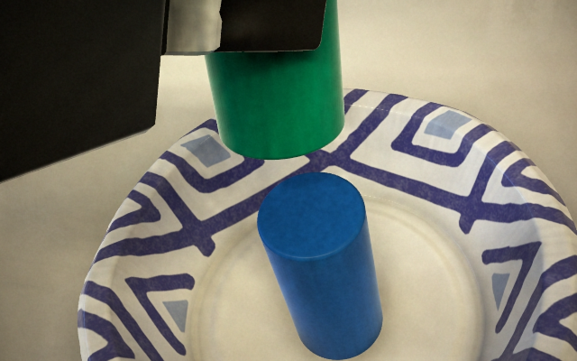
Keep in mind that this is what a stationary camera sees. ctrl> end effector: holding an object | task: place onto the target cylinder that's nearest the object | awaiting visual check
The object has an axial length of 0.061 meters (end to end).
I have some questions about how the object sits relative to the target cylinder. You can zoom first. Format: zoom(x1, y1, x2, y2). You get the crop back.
zoom(70, 0, 420, 350)
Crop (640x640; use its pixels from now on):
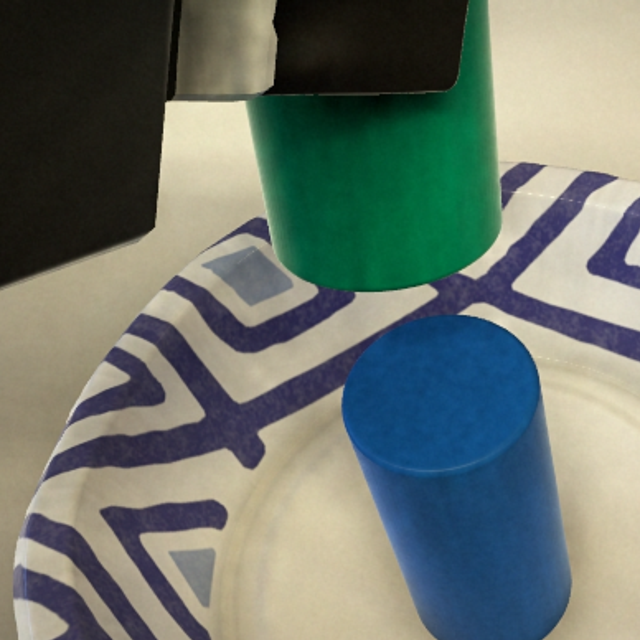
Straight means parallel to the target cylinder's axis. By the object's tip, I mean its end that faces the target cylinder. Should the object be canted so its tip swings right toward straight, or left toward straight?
Right
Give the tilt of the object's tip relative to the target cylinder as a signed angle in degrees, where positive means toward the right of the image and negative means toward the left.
-7°
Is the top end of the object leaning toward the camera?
No
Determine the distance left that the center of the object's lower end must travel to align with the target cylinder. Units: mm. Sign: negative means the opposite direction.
-1.3
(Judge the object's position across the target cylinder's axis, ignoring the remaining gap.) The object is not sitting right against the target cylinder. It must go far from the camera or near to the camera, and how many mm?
Far from the camera, by 1.4 mm.
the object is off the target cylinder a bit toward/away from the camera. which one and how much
toward, 1.4 mm
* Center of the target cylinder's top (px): [438, 387]
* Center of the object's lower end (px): [387, 233]
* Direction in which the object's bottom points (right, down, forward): [0.11, 0.82, 0.56]
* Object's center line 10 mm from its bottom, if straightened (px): [371, 174]
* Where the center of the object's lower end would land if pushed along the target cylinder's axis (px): [431, 397]
